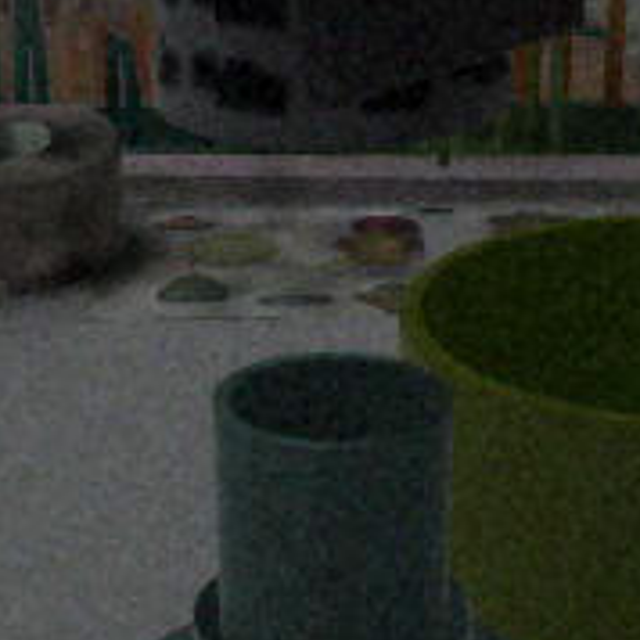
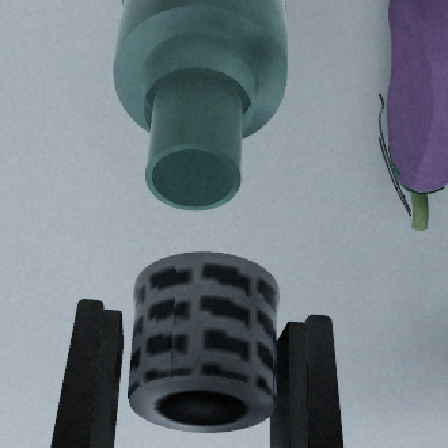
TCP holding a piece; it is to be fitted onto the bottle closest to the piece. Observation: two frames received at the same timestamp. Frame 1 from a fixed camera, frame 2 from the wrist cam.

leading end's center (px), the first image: [333, 93]
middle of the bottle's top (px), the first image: [331, 397]
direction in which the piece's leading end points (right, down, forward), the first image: [0.04, 0.89, 0.46]
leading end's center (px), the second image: [206, 294]
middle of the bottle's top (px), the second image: [193, 179]
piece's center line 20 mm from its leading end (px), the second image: [202, 391]
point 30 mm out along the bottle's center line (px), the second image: [185, 300]
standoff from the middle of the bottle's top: 27 mm
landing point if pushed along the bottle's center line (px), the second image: [211, 186]
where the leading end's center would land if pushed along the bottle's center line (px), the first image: [335, 418]
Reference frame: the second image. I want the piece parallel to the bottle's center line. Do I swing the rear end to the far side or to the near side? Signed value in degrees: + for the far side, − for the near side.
-1
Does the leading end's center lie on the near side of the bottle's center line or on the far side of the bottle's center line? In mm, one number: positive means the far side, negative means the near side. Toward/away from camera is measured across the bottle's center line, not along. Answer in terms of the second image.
2
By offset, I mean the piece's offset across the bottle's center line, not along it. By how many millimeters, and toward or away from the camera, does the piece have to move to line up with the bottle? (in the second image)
2 mm toward the camera.
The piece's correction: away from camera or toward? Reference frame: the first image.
Away from the camera.
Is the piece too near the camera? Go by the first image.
Yes
